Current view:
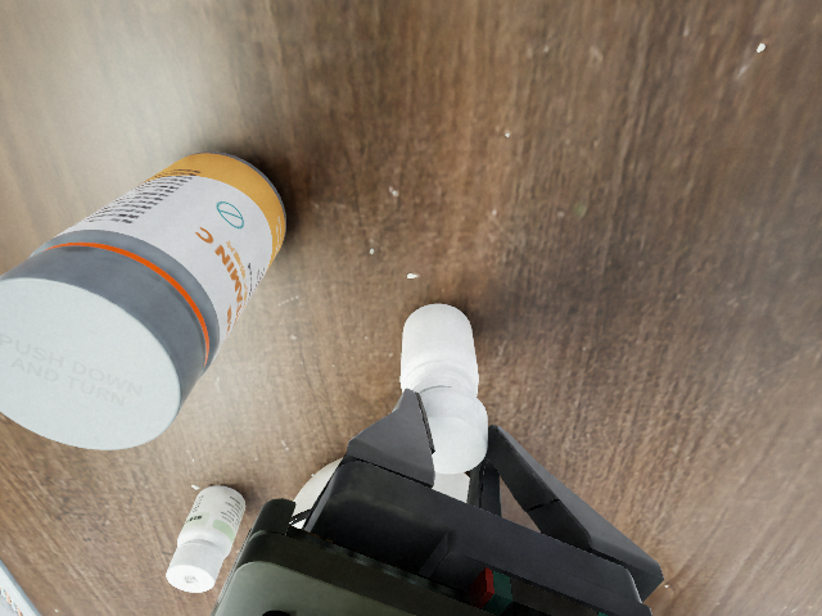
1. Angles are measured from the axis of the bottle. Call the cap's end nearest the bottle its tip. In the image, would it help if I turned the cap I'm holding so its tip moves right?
No
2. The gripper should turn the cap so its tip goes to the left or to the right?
So the tip goes to the left.
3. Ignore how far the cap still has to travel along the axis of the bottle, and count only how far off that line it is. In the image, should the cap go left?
Yes
